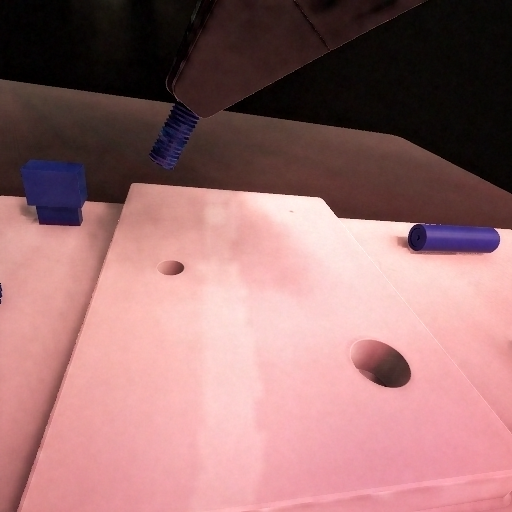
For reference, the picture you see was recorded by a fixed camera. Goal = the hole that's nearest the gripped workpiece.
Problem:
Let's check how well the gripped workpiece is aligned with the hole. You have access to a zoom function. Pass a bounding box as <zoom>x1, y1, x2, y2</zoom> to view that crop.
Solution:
<zoom>20, 30, 300, 310</zoom>
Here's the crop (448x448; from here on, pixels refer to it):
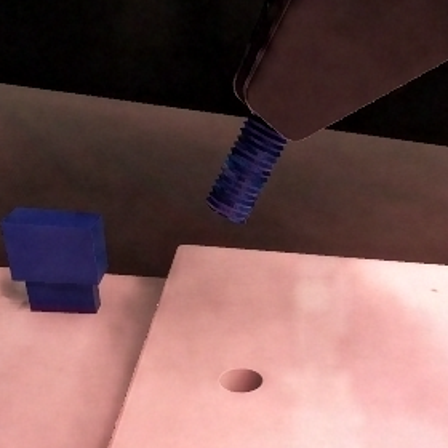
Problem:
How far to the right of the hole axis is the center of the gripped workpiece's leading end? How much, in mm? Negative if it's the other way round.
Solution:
-3.5
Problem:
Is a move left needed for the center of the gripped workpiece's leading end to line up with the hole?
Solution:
no
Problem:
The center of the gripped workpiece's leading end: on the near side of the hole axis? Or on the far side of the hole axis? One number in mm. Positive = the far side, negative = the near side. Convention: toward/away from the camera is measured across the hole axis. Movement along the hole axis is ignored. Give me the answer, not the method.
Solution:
5.4
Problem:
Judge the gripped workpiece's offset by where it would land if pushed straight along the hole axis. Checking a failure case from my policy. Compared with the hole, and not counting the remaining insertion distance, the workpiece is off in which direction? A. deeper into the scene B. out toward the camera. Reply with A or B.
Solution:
A
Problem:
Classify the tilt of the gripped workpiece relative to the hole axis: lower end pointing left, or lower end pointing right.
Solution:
left
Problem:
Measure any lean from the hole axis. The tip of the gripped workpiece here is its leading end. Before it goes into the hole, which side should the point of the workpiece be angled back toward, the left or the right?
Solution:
It should be angled back toward the right.
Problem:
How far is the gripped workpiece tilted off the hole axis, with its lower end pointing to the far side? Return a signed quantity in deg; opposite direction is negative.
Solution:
-3
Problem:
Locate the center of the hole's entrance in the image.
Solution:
(241, 379)
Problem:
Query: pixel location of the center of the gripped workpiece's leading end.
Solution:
(225, 212)
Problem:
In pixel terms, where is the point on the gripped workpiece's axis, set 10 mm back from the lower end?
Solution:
(248, 164)
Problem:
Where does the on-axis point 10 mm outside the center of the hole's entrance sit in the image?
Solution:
(242, 340)
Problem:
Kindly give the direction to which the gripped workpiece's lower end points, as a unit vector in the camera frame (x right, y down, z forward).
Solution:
[-0.52, 0.78, 0.35]
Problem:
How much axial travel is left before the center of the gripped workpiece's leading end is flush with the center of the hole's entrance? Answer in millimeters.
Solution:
35.1 mm
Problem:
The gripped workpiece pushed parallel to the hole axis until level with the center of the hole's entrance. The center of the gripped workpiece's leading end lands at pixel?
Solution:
(224, 365)
